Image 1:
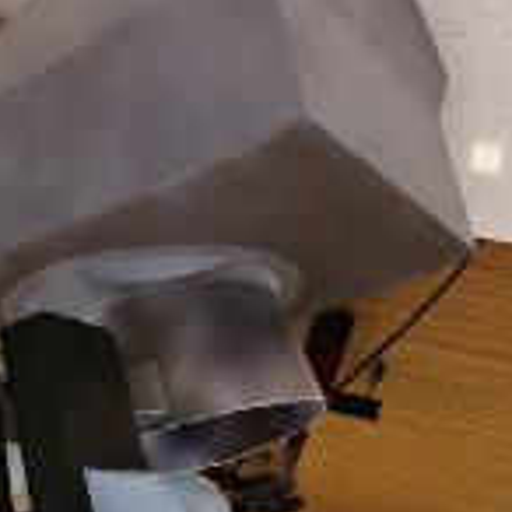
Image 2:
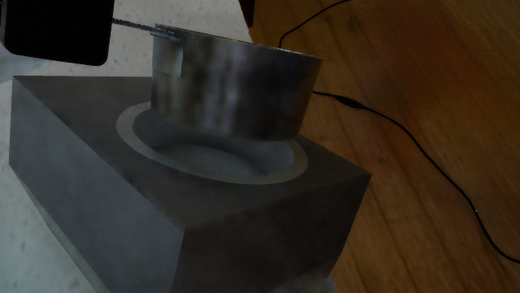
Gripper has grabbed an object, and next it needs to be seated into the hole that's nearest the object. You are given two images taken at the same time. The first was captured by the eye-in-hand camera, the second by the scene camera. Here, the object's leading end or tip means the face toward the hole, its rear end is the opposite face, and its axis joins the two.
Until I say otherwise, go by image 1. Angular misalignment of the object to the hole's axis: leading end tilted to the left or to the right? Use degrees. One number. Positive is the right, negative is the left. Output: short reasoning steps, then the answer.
Leading end at [164, 329]
20 mm back along its center line: [186, 415]
If it were straight, that would be at [172, 418]
The difference has a component of 14.8 px to the right
At about 4.83 px/mm, that's 14.8 / 4.83 = 3.1 mm
Its rear end leans asin(3.1 / 20) = 9° that way, so its leading end points to the left
Answer: -9
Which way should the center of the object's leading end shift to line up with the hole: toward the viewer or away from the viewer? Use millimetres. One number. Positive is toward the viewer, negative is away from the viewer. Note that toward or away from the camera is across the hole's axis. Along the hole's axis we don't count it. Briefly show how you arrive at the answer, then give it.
Image 1: leading end at [164, 329], hole at [151, 305]
Image 2: leading end at [225, 121], hole at [215, 136]
Let g be the gap along the axis, d the offset away from image 1's camera, and s the offset to the right in image 1
s ≈ 2.4 mm
In image 1 it looks 5.6 mm out along the axis: 0.94 g + 0.33 d = 5.6
In image 2 it looks 2.2 mm across the axis (right is positive): 0.99 d - 0.16 s = 2.2
Solving: g = 5.0 mm, d = 2.6 mm
Answer: 2.6
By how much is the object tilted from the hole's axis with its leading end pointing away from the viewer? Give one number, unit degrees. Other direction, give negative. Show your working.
If it were straight, the object would be seen about 72° from end-on
It's seen about 71° from end-on
Its rear end leans 72 - 71 = 1° toward the viewer, so its leading end points away from the viewer
Answer: 1
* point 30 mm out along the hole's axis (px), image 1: [161, 440]
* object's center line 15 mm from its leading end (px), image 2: [233, 78]
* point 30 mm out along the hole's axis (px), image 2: [235, 50]
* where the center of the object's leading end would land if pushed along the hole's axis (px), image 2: [222, 134]
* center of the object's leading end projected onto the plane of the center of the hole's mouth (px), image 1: [162, 308]
